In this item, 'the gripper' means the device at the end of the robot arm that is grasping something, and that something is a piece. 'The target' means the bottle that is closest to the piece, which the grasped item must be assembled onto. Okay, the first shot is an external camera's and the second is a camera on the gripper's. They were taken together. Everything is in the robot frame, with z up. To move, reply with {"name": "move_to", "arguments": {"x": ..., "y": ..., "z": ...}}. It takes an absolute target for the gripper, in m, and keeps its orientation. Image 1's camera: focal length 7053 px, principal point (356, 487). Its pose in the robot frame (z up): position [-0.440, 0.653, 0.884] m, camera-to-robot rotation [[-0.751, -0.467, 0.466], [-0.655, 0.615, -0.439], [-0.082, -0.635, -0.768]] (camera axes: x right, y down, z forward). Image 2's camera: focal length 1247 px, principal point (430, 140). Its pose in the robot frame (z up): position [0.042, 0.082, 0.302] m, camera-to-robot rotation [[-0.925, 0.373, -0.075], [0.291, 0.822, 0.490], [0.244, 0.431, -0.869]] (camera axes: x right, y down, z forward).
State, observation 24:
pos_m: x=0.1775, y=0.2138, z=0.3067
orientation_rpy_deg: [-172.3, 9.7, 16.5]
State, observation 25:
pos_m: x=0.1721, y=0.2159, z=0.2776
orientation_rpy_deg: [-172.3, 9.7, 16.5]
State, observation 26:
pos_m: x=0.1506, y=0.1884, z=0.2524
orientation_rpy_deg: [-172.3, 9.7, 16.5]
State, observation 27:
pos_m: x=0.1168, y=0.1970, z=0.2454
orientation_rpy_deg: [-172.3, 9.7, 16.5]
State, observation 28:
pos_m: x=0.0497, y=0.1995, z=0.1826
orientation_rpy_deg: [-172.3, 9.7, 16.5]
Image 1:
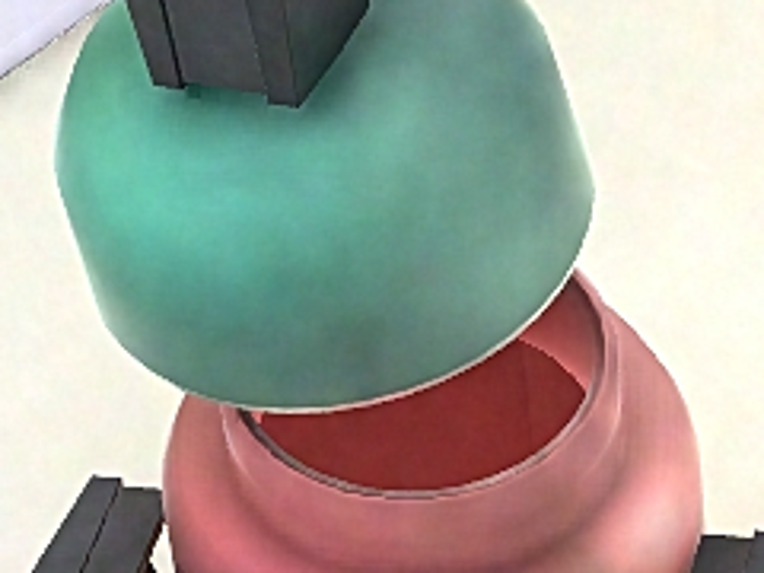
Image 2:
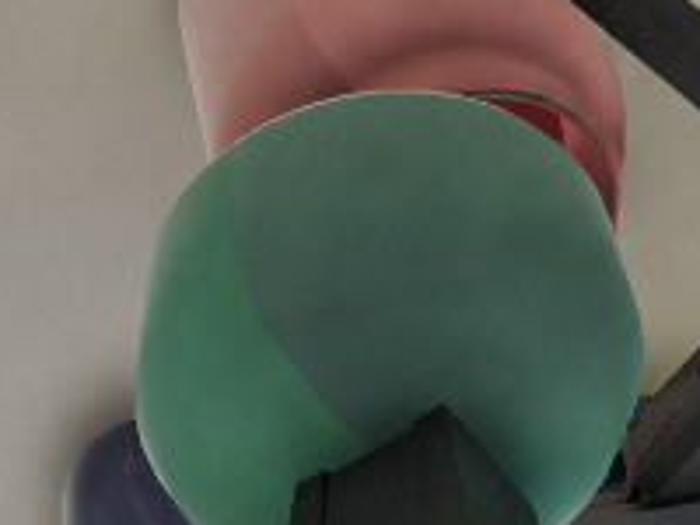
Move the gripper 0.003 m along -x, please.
{"name": "move_to", "arguments": {"x": 0.0467, "y": 0.1995, "z": 0.1826}}
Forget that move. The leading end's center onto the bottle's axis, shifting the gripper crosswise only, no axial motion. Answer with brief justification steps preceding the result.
Now at x=0.0497, y=0.1995, z=0.1826
Move by x=-0.0163, y=0.0043, z=0.0000
x: 0.0497 - 0.0163 = 0.0334
y: 0.1995 + 0.0043 = 0.2038
z: 0.1826 + 0.0000 = 0.1826
Answer: {"name": "move_to", "arguments": {"x": 0.0334, "y": 0.2038, "z": 0.1826}}
